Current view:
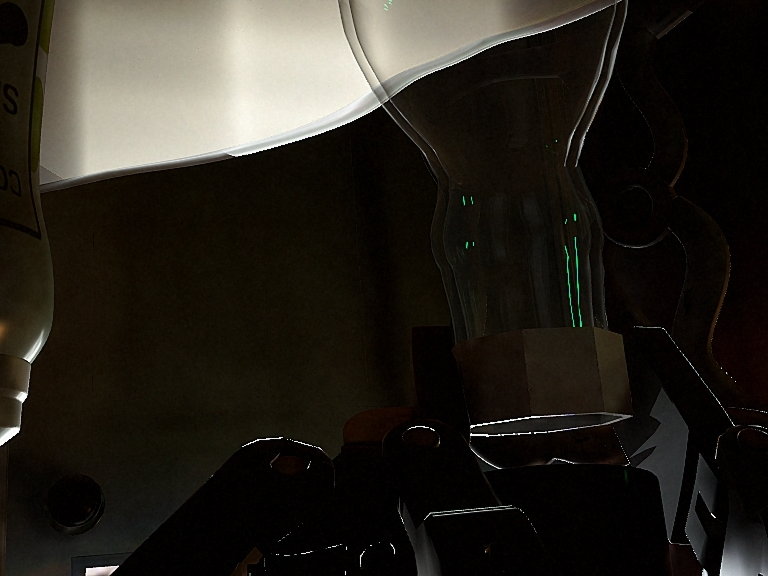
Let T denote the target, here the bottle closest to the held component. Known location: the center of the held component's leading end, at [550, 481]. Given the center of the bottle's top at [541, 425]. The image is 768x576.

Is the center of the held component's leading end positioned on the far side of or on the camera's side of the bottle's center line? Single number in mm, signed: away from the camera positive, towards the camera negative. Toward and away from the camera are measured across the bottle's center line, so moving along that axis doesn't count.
0.7
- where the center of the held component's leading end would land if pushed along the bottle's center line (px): [543, 425]
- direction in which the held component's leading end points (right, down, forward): [-0.02, -0.93, 0.37]
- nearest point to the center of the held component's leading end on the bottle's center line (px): [548, 481]
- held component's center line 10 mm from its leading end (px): [555, 543]
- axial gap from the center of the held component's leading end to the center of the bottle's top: 9.4 mm

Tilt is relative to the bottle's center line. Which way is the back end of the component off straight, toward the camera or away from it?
Toward the camera, by 7.4°.
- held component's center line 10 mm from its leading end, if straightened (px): [557, 543]
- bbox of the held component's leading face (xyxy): [445, 461, 657, 498]

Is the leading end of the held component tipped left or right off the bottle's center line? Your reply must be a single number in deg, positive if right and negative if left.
1.7
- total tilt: 7.6°
